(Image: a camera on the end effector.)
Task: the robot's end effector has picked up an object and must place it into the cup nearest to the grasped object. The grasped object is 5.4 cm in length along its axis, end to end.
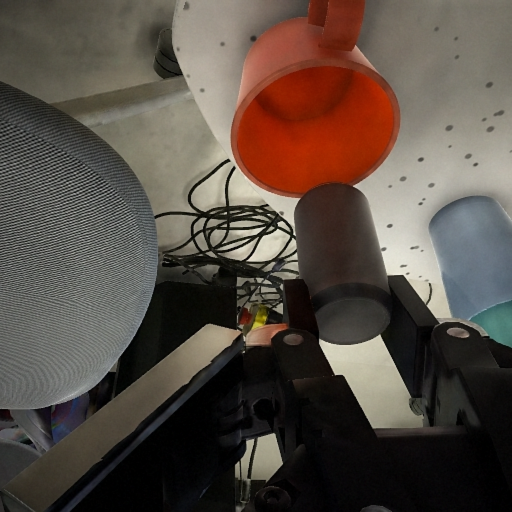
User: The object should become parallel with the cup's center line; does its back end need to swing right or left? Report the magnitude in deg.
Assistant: 2 deg right
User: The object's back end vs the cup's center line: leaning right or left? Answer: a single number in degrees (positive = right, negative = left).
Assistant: -2
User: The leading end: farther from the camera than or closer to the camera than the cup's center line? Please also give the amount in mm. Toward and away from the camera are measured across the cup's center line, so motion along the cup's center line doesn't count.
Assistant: 26.9 mm farther
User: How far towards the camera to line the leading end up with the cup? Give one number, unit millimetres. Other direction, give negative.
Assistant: 26.9
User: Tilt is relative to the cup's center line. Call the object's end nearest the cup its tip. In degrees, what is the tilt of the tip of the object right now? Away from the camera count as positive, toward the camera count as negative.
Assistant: +7°
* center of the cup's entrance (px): [315, 138]
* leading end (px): [330, 207]
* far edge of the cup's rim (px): [328, 192]
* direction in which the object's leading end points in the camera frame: [-0.01, -0.71, 0.71]
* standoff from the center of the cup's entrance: 7.9 mm
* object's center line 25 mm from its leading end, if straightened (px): [342, 259]
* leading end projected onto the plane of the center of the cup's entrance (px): [327, 192]
